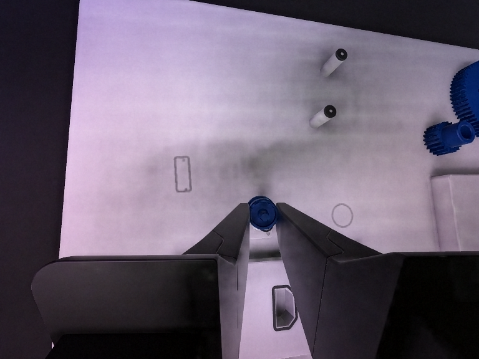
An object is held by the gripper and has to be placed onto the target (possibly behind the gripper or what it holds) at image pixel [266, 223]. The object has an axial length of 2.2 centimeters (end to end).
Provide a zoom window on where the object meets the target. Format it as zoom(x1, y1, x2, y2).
zoom(200, 170, 300, 270)
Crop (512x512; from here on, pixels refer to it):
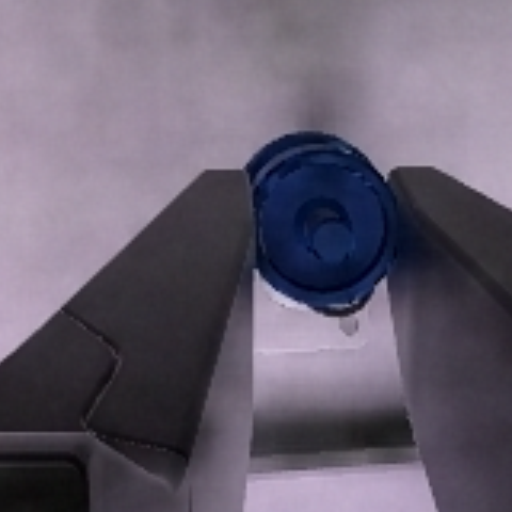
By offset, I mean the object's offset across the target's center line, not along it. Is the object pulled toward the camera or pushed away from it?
pulled
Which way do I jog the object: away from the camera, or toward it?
away
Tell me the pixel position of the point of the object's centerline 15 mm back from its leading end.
[324, 228]
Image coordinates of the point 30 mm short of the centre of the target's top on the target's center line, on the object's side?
[466, 293]
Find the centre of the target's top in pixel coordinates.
[338, 275]
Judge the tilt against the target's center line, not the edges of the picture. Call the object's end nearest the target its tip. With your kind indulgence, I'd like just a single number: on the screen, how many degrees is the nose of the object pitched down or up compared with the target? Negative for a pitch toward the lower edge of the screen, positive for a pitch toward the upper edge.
+9°
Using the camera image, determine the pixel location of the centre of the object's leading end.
[308, 205]
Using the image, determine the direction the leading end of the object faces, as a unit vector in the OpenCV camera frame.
[0.00, 0.00, 1.00]
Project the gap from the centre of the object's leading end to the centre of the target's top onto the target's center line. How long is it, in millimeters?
3.7 mm
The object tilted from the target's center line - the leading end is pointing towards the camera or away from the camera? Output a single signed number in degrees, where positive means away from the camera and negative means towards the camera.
+12
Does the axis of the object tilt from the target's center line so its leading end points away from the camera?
Yes
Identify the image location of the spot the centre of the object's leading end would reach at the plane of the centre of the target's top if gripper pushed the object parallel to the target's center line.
[297, 206]
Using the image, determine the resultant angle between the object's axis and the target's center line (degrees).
15
